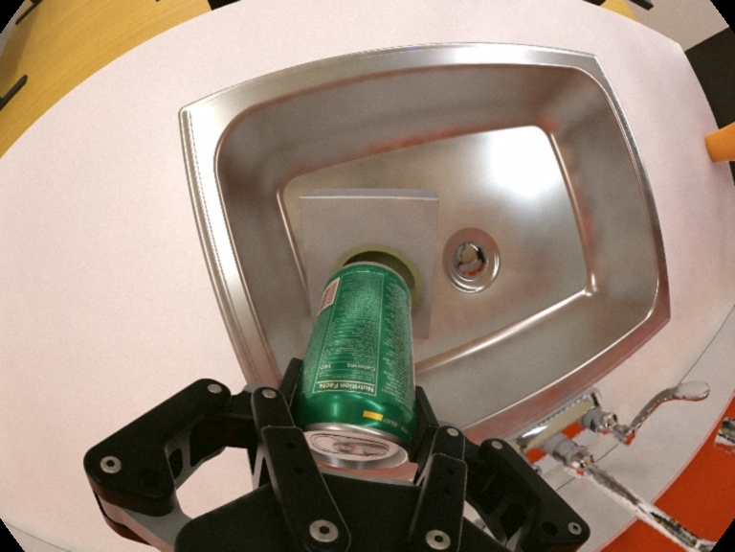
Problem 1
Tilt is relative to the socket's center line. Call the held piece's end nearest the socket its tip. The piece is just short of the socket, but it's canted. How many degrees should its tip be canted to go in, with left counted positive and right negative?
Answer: -8°
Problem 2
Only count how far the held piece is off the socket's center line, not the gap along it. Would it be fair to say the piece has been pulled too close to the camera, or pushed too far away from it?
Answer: pulled
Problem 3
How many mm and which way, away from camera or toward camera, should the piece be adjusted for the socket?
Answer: 12.2 mm away from the camera.
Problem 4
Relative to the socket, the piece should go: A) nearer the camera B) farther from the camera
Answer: B
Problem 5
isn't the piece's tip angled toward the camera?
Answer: yes
